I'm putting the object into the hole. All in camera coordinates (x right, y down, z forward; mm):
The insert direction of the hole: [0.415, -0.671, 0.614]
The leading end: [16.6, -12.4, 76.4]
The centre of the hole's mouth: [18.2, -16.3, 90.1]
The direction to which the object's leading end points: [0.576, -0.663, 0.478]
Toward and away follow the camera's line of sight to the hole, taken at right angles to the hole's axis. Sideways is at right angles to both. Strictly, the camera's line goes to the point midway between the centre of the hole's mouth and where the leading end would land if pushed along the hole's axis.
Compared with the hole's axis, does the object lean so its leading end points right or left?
Right
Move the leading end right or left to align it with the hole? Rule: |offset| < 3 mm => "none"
none
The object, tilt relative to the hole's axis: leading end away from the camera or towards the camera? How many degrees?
8° towards
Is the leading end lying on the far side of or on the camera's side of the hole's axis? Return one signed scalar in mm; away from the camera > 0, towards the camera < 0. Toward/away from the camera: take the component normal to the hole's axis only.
-8.1
